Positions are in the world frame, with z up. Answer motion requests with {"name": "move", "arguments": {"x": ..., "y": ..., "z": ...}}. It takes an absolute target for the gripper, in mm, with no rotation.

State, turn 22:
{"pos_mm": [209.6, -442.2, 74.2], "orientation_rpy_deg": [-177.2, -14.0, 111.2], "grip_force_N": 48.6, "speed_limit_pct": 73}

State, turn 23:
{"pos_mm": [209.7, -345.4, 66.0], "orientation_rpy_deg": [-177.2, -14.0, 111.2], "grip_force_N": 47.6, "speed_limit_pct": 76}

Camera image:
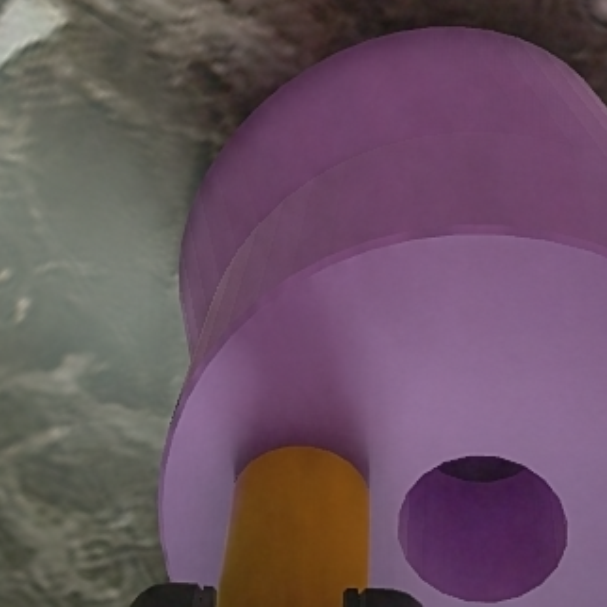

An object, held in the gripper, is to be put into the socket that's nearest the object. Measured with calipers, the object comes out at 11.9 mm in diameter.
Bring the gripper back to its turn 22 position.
{"name": "move", "arguments": {"x": 209.6, "y": -442.2, "z": 74.2}}

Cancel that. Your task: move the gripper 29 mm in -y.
{"name": "move", "arguments": {"x": 209.7, "y": -374.4, "z": 66.0}}
